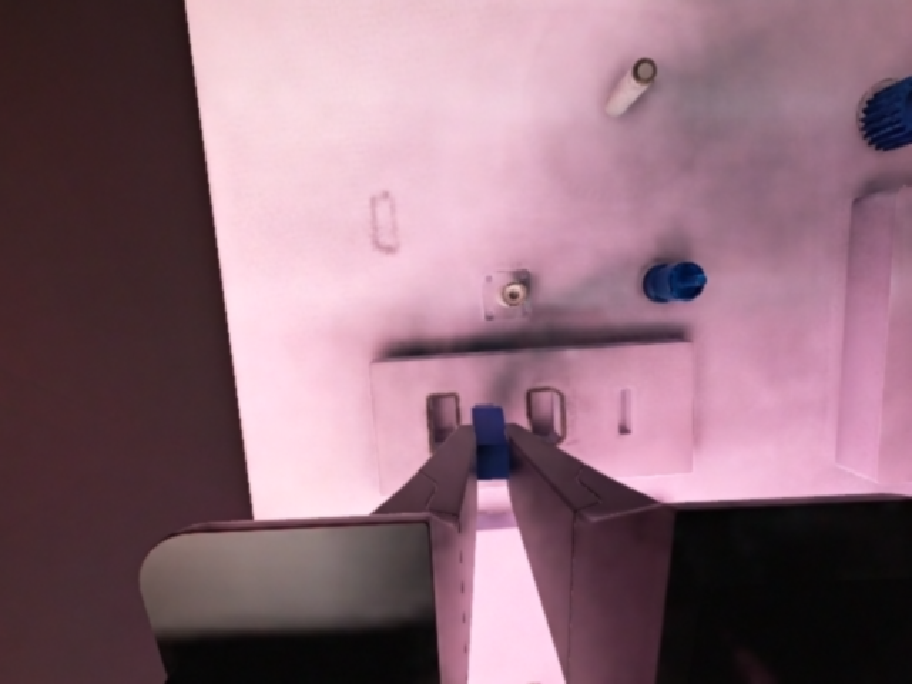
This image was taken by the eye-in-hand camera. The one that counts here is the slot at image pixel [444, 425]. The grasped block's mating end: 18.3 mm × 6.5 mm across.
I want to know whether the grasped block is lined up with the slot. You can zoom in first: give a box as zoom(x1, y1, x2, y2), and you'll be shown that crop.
zoom(410, 350, 560, 500)
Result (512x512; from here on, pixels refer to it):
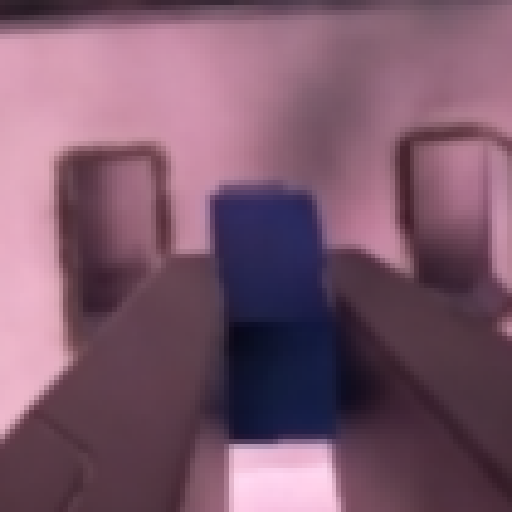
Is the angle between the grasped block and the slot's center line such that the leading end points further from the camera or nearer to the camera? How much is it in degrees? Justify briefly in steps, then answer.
Leading end at (253, 274)
20 mm back along its center line: (273, 351)
If it were straight, that would be at (281, 360)
The difference has a component of 10.1 px nearer to the camera
At about 11.6 px/mm, that's 10.1 / 11.6 = 0.9 mm
Its back end leans asin(0.9 / 20) = 3° that way, so its leading end points further from the camera
So: 3 degrees further
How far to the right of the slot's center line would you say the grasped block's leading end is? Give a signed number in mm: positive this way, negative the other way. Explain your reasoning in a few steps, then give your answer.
Leading end at (253, 274), slot at (116, 255)
Gap along the axis ≈ 7.4 mm
Pushed straight in, it lands at (245, 249)
Its miss has a component of 128.1 px to the right
Scale that way ≈ 9.56 px/mm
Offset = 128.1 / 9.56 = 13.4 mm
So: 13.4
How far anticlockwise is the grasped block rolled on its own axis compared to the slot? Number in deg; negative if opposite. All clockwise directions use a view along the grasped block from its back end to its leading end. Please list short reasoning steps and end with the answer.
Across its leading end, its midline runs from (220, 275) to (286, 273)
Matched to the slot, that would run from (220, 276) to (286, 272)
So it's rolled about 2° clockwise
So: -2
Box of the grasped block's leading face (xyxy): [218, 182, 287, 365]
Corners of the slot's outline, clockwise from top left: (67, 161), (153, 155), (164, 348), (80, 354)
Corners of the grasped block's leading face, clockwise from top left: (218, 183), (284, 182), (287, 363), (222, 365)
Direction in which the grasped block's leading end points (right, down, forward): [0.00, -0.07, 1.00]
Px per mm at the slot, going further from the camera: 9.3
